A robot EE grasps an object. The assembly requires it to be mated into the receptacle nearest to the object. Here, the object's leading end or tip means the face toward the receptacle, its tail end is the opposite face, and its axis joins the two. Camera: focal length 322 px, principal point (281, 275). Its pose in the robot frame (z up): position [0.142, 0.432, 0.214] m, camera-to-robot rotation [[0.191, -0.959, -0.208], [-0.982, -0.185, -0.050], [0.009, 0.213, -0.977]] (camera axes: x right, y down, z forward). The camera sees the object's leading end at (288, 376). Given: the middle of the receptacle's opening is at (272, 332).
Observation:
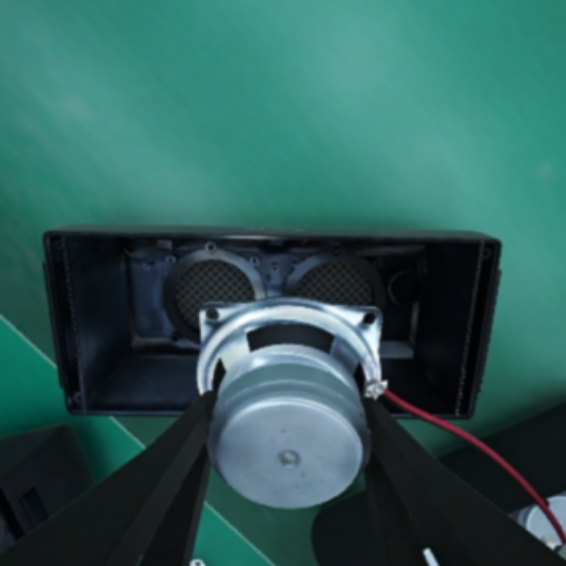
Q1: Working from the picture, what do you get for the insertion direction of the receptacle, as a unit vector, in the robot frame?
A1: [0.00, 0.00, -1.00]
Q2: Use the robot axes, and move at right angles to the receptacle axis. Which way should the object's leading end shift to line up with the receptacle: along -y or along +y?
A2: +y
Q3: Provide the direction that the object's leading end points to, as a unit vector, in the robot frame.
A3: [0.14, 0.00, -0.99]
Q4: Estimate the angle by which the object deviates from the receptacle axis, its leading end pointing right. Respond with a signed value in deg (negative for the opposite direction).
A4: 2
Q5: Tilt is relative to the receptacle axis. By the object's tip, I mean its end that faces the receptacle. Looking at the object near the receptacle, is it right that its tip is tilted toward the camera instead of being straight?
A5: Yes
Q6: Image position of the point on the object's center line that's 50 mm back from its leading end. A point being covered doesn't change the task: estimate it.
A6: (288, 514)
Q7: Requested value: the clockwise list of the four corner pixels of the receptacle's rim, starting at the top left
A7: (61, 232), (482, 239), (455, 418), (84, 415)
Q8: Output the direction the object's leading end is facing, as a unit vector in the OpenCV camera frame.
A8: [0.02, -0.34, 0.94]
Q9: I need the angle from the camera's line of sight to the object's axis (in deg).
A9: 37°
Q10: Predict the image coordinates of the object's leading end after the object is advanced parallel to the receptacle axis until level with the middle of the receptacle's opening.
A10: (285, 334)
